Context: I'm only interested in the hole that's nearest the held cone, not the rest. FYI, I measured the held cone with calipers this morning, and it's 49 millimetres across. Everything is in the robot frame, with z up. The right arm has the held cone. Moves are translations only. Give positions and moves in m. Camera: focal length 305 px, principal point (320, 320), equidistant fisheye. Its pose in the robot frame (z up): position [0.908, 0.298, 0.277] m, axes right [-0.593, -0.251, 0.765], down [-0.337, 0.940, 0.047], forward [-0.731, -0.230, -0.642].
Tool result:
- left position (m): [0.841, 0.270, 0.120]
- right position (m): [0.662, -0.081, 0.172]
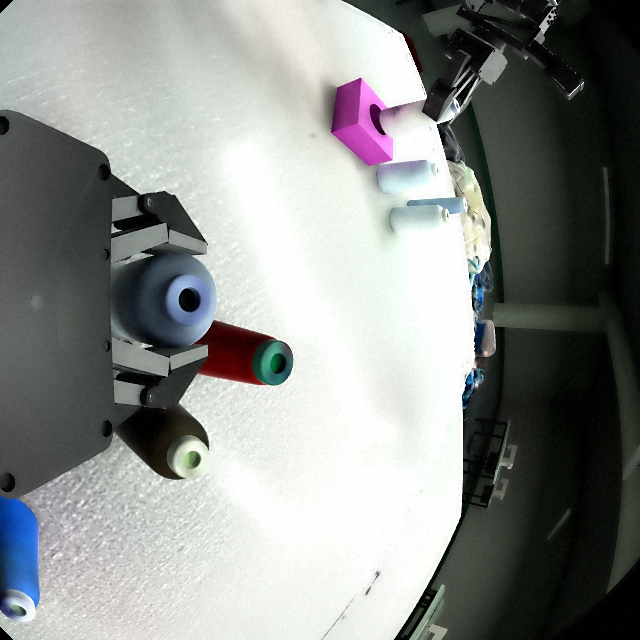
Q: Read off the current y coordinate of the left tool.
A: 0.270
